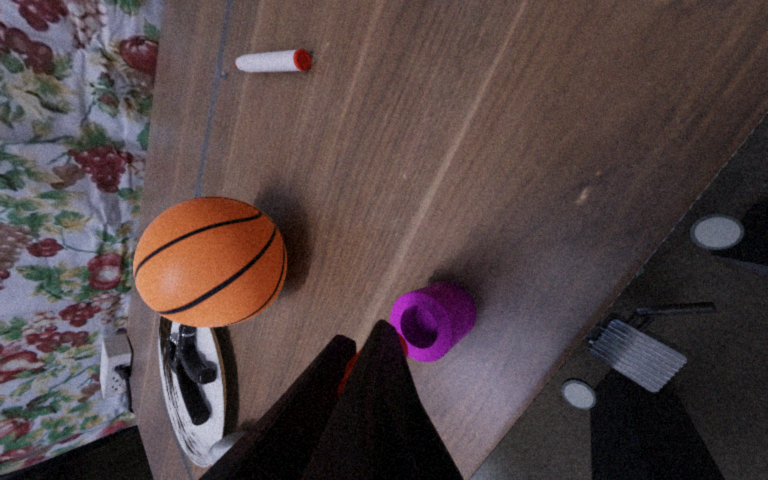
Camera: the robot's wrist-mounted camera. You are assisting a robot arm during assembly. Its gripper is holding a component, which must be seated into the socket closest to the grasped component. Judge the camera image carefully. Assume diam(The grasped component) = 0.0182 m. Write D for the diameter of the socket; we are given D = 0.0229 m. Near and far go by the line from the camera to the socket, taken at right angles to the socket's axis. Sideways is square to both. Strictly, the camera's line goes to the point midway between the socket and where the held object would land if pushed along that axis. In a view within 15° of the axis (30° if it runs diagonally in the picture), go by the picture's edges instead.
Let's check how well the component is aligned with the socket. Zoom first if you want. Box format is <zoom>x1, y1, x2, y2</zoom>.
<zoom>340, 280, 440, 380</zoom>
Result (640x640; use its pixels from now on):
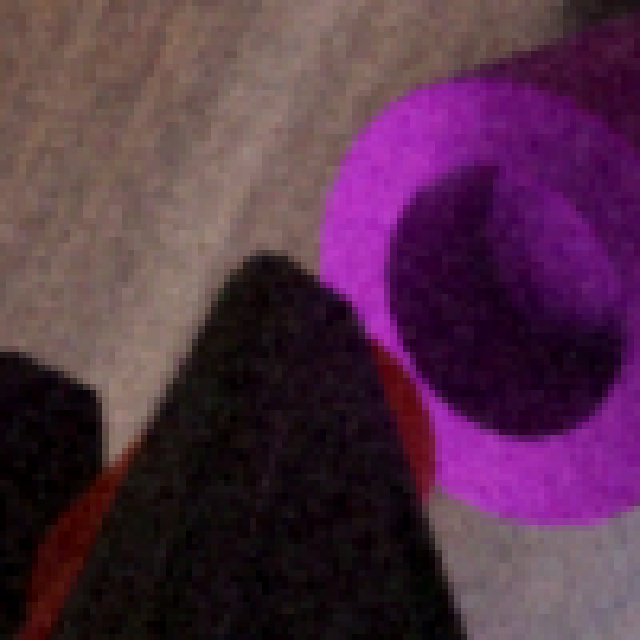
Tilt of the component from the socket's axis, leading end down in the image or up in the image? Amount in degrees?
Up, 9.8°
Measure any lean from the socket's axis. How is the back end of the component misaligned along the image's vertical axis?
Tilted down
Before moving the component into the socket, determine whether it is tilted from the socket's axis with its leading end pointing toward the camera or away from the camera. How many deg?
Away, 15.6°
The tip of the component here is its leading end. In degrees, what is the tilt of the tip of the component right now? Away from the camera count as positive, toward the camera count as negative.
+15.6°
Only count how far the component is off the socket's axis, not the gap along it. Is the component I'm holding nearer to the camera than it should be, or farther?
It's farther than it should be.
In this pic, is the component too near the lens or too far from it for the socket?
Too far
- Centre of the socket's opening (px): [500, 301]
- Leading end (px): [315, 437]
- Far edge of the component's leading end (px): [222, 500]
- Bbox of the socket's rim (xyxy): [386, 164, 625, 439]
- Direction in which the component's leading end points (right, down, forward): [0.31, -0.01, 0.95]
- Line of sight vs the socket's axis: 34.7°
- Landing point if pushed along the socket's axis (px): [492, 330]
